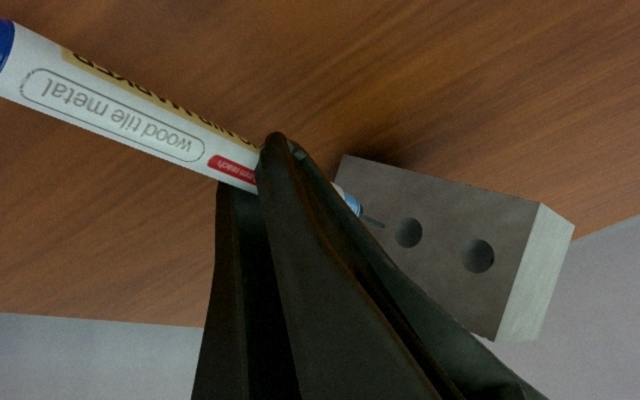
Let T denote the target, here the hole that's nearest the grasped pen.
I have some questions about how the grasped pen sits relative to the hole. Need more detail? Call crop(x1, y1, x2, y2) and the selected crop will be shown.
crop(360, 190, 460, 290)
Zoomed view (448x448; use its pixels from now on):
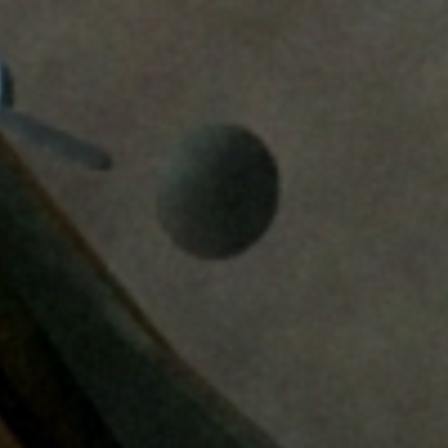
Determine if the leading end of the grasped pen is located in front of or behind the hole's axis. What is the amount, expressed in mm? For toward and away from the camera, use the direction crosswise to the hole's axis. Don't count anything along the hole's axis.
0 mm
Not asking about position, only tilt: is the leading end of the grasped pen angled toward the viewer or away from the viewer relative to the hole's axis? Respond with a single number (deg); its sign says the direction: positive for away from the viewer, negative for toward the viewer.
1
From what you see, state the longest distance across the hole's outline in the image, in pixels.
139
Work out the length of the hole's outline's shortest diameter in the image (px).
123
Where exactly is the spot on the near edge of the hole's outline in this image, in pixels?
[276, 209]
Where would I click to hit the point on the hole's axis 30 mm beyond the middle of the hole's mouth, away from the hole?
[13, 130]
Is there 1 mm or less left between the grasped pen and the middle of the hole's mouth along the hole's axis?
No
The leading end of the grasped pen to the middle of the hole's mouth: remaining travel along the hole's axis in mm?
16 mm
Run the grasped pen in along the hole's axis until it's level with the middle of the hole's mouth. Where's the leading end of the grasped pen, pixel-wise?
[210, 194]
